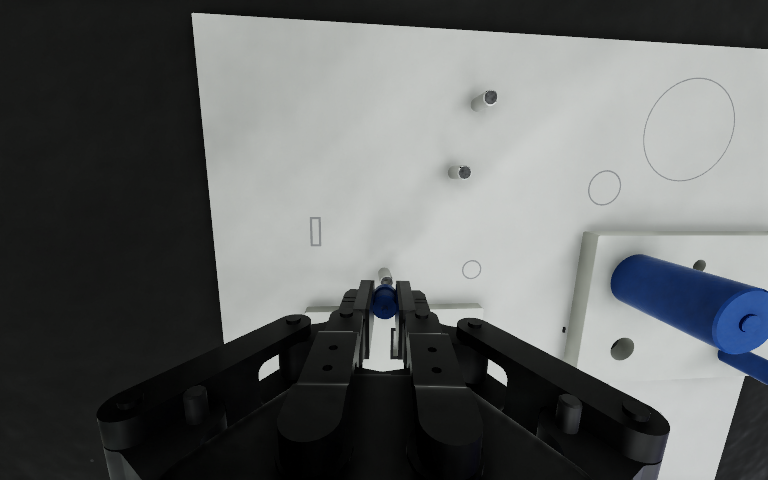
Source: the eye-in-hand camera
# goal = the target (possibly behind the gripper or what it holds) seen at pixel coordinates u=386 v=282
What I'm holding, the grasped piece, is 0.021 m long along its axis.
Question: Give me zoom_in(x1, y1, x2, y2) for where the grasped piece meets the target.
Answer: zoom_in(360, 240, 460, 340)
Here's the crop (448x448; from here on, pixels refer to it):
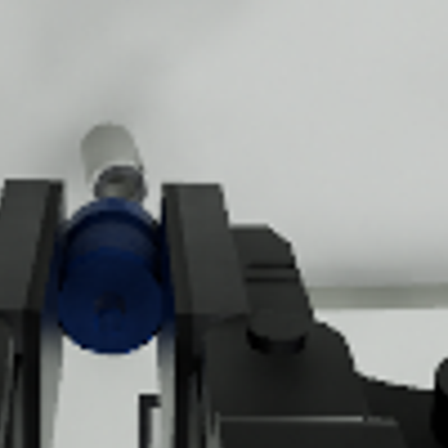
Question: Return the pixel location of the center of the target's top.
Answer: [120, 190]
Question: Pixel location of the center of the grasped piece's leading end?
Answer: [112, 245]
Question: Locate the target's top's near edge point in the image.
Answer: [112, 161]
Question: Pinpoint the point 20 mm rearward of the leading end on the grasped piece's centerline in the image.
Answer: [110, 320]
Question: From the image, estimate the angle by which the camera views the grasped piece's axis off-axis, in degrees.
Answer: 22°
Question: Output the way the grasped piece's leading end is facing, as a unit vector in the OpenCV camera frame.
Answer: [0.01, -0.22, 0.98]
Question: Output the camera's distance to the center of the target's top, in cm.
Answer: 18.6 cm
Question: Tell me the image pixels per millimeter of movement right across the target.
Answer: 7.7
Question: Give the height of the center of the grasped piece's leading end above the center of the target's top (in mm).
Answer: 18.4 mm
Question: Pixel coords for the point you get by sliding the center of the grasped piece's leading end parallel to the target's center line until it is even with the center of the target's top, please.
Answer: [98, 191]
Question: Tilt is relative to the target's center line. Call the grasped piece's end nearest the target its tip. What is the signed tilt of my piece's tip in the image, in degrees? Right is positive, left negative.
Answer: 6°
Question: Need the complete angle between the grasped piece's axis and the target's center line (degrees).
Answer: 6°
